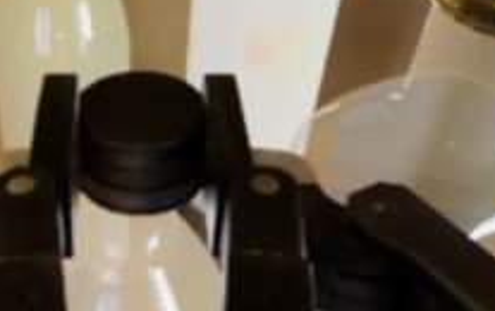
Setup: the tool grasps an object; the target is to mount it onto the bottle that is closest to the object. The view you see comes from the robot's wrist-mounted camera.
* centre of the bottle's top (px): x=125, y=177
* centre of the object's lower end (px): x=140, y=172
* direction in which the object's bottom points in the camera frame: [-0.04, 0.81, 0.58]
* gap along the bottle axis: 4 mm
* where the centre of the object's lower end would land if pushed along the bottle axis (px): x=140, y=183
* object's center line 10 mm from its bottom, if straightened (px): x=141, y=141

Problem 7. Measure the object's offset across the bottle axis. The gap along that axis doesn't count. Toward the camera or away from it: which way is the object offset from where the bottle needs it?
Toward

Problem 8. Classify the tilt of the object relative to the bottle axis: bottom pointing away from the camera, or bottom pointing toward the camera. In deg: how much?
7° toward

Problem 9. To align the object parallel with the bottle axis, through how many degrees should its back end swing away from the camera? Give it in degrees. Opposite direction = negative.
-7
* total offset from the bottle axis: 4 mm
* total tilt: 7°
